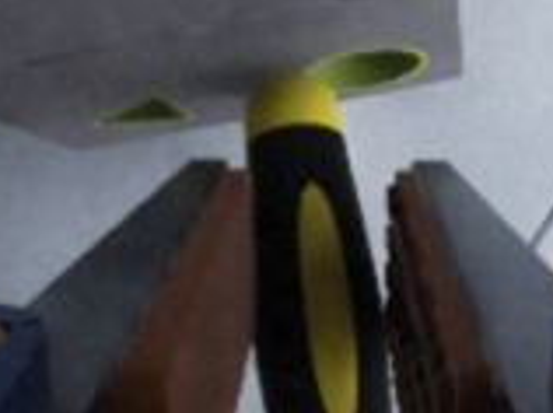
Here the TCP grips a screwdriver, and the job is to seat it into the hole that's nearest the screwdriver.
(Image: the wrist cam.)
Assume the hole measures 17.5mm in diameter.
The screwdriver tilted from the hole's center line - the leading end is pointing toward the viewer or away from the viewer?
away
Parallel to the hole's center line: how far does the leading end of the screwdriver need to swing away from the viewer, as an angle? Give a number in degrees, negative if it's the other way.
-14
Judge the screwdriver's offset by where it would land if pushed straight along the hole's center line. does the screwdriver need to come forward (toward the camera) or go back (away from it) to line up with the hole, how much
back, 3.8 mm
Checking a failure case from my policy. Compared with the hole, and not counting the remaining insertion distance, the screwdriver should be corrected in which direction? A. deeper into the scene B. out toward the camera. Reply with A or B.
A
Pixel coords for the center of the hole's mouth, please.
[361, 71]
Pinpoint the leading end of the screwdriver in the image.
[288, 87]
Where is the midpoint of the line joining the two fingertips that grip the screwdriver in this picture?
[319, 254]
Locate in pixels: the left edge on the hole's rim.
[301, 80]
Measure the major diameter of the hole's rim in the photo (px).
121
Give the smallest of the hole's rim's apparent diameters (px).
35
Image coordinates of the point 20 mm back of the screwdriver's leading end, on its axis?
[305, 219]
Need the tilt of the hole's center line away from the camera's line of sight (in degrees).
73
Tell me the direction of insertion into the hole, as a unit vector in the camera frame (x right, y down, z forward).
[-0.15, -0.98, 0.12]
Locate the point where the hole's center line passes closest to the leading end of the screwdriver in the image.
[363, 82]
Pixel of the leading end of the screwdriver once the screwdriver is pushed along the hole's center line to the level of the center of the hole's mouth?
[286, 75]
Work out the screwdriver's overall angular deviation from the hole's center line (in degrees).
14
